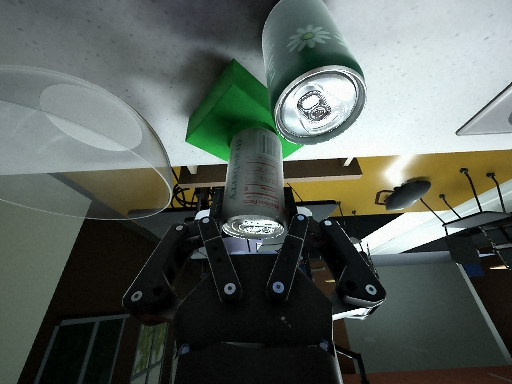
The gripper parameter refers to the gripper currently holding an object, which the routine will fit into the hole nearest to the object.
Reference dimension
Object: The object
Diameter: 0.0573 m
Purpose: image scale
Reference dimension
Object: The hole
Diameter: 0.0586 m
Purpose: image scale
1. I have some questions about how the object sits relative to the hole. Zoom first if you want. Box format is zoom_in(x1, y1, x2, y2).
zoom_in(150, 80, 350, 280)
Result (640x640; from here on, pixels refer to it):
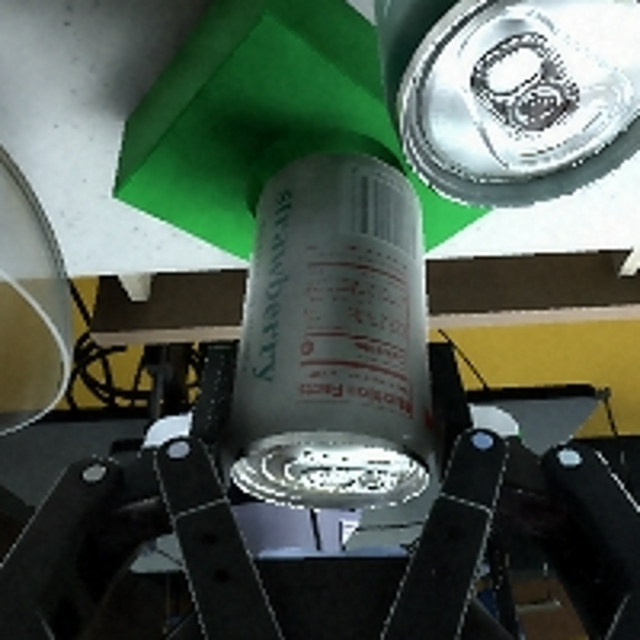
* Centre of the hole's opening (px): (326, 194)
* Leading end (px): (339, 199)
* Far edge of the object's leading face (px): (341, 244)
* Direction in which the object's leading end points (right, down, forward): [0.03, -0.86, 0.51]
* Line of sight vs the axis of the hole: 45.8°
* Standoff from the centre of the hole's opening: 3.6 mm
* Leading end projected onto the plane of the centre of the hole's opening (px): (339, 192)

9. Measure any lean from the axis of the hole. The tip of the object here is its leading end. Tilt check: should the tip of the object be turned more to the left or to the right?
left

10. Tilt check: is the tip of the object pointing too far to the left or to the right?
right

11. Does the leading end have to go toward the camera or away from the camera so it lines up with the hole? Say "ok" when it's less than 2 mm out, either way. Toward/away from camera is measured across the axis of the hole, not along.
ok
